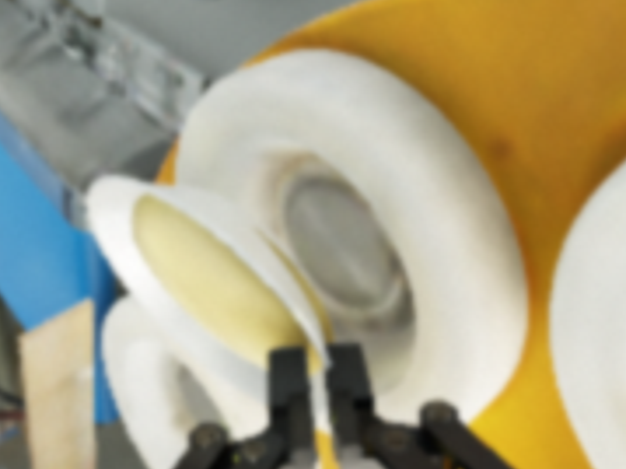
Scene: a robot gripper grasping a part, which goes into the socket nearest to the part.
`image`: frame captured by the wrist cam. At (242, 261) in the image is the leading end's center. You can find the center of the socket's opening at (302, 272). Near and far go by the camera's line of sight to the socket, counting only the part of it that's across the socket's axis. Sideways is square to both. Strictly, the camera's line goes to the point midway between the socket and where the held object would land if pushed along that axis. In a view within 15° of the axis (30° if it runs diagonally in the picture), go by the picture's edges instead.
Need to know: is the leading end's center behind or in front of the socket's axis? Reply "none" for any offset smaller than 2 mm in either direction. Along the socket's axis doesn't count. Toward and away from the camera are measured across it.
none
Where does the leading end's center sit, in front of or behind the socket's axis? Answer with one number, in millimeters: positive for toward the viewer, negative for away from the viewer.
-0.5
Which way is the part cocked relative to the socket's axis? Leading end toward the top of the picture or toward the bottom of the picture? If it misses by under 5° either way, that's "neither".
Up
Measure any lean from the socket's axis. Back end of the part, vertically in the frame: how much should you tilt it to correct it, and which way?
17°, up
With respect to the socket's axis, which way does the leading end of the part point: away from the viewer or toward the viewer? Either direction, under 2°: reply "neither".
Toward
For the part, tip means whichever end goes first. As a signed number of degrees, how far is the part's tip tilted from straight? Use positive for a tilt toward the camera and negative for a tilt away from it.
+8°
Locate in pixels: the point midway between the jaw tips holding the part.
(313, 350)
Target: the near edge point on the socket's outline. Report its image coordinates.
(386, 229)
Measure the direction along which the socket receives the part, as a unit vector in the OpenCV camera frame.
[0.73, -0.34, 0.60]
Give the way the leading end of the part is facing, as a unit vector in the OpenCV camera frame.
[0.61, -0.62, 0.49]
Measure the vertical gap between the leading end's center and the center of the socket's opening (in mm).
13.6
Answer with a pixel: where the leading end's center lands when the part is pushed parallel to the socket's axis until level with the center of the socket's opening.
(283, 239)
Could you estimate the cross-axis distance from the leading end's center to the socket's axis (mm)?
9.7
